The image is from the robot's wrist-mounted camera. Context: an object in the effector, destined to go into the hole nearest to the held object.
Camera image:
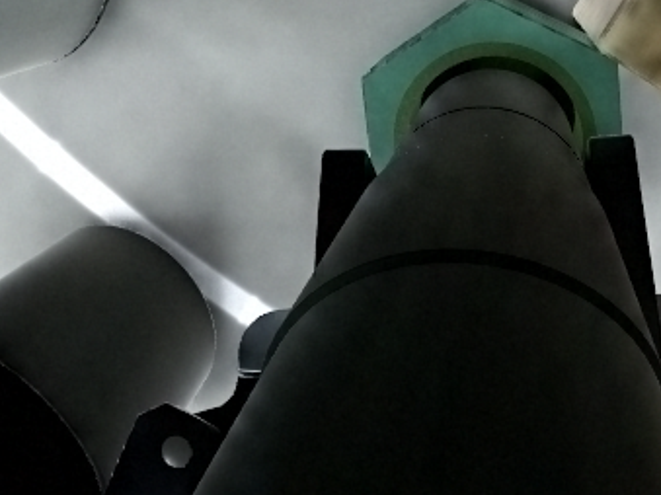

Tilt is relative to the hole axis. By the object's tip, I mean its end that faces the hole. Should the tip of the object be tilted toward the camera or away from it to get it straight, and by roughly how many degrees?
Toward the camera, 2°

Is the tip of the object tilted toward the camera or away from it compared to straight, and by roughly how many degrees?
Away from the camera, 2°

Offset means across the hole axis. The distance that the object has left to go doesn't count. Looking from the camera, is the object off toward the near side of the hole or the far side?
Far side
